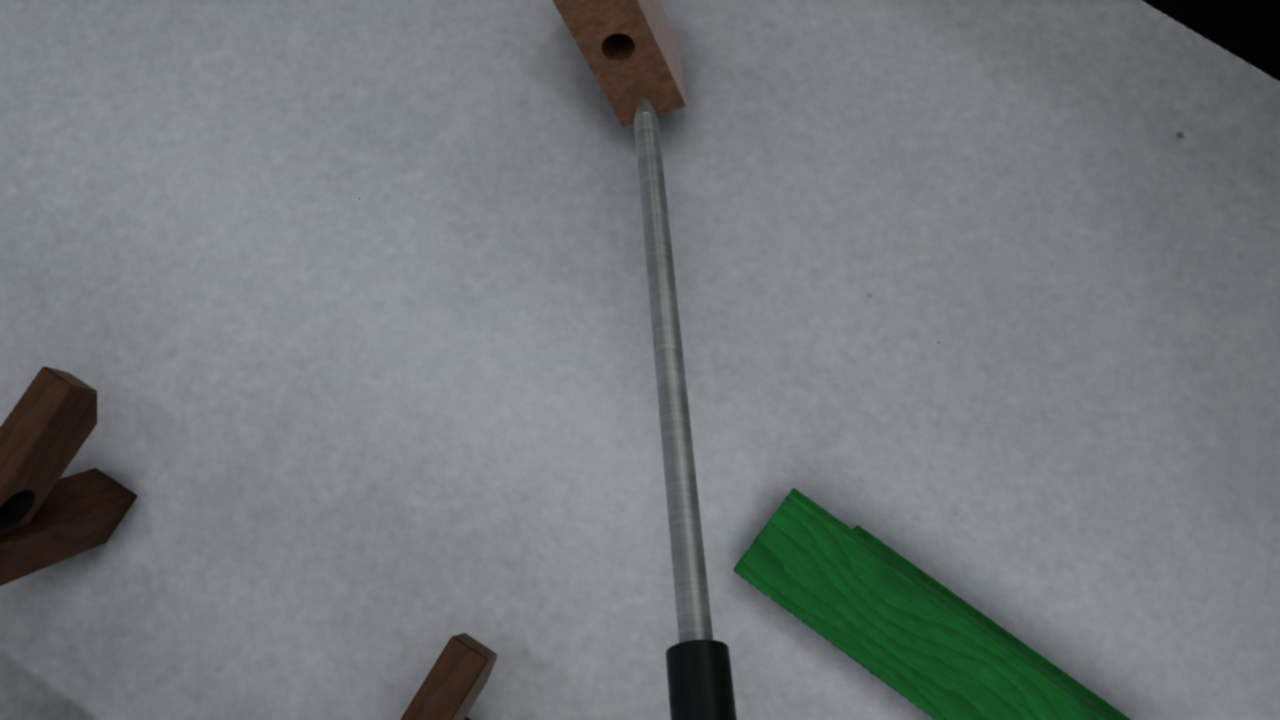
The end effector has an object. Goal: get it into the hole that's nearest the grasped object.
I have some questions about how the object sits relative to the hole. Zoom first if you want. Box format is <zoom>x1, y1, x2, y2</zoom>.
<zoom>480, 0, 720, 240</zoom>
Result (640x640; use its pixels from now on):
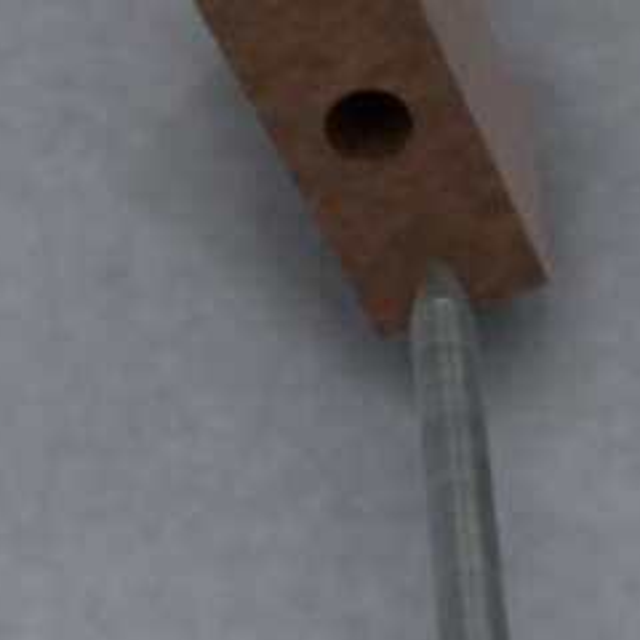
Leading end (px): [437, 271]
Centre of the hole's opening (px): [368, 125]
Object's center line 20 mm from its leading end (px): [452, 425]
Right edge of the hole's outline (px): [413, 121]
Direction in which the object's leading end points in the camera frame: [-0.06, -0.83, 0.55]
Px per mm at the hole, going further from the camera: 8.5
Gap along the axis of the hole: 17 mm
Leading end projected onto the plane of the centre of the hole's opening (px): [426, 149]
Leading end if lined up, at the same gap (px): [378, 248]
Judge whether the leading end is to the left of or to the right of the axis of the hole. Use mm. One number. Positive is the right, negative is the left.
5
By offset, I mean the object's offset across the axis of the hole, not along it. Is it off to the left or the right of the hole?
right
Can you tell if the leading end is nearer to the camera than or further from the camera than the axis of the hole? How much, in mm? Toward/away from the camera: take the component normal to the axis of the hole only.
Further, 3 mm
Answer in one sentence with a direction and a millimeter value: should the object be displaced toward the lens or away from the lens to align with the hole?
It should be displaced 3 mm toward the lens.
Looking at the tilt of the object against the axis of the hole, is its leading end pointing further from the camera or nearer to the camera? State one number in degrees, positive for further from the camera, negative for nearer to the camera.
0.1
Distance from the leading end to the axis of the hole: 6 mm
